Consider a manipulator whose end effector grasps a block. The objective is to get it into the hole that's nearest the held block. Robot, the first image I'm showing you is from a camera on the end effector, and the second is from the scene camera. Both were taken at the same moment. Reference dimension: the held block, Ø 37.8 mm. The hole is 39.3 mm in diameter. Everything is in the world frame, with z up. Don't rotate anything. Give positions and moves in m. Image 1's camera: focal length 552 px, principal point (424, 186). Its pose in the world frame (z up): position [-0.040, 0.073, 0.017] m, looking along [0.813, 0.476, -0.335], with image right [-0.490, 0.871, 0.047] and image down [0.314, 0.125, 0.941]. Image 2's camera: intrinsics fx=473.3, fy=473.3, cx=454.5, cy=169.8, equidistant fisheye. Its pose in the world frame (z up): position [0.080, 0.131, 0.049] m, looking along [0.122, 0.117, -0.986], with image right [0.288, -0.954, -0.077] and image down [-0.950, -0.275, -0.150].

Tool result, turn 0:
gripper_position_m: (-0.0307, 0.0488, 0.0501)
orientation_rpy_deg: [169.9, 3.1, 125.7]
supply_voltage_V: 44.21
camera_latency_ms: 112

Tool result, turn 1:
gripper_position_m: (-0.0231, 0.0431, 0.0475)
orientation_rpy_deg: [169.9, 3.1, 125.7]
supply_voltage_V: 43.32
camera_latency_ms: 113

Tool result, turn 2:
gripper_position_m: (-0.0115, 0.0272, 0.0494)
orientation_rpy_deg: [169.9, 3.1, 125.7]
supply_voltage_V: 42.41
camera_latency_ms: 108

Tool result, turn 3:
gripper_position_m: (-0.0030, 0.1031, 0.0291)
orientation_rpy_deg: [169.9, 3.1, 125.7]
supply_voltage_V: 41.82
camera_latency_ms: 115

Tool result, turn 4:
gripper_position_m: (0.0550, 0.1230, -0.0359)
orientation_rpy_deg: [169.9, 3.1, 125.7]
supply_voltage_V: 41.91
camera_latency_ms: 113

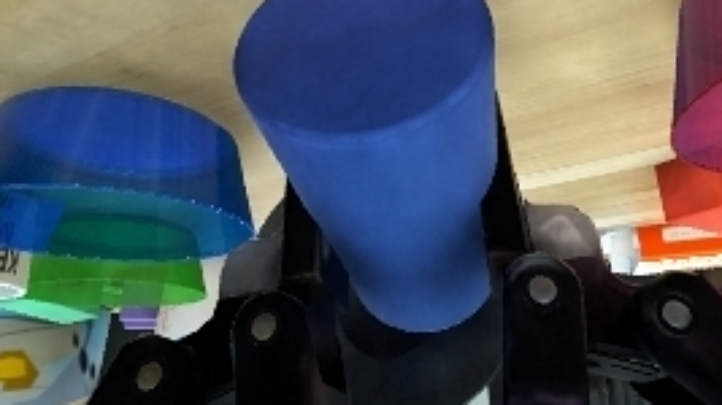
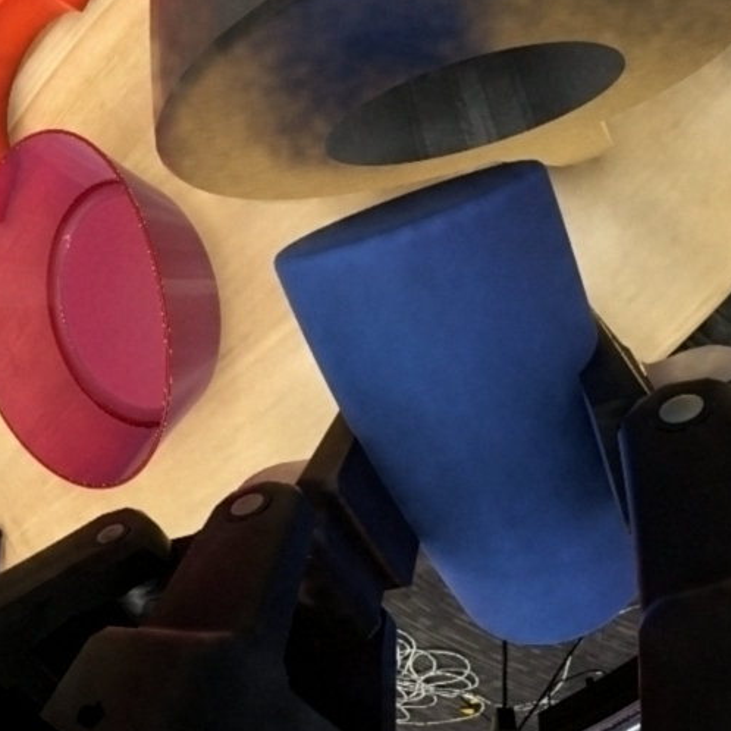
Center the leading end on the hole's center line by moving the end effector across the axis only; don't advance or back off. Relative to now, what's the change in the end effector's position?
(0.0067, -0.0105, 0.0032)
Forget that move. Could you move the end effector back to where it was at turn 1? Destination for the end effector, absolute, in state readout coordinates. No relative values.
(-0.0231, 0.0431, 0.0475)
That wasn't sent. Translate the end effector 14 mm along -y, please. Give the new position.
(0.0550, 0.1090, -0.0359)
